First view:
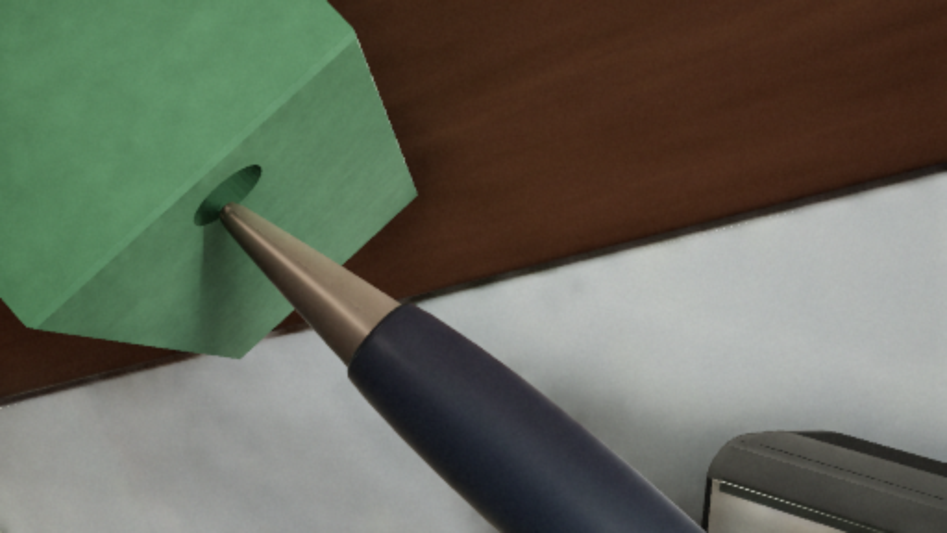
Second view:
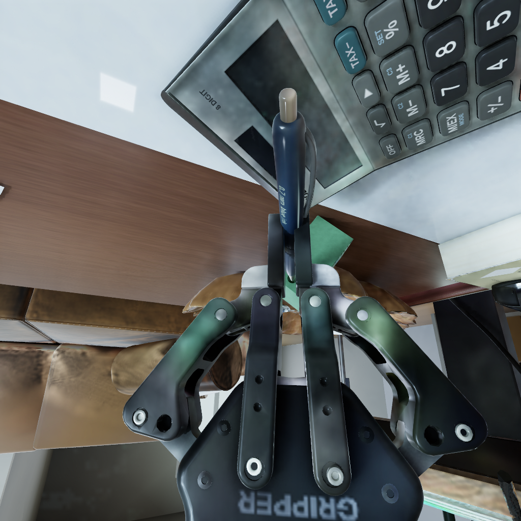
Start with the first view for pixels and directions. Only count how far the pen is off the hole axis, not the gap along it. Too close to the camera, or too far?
Too close.
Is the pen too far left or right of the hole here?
left
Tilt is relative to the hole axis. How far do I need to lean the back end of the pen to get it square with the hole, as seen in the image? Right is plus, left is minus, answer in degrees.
-6°
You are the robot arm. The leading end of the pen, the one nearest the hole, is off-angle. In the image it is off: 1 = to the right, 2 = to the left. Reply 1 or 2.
2
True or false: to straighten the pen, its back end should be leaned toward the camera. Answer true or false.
false
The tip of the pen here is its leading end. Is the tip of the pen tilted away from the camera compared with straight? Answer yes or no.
yes
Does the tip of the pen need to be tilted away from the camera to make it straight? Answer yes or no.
no
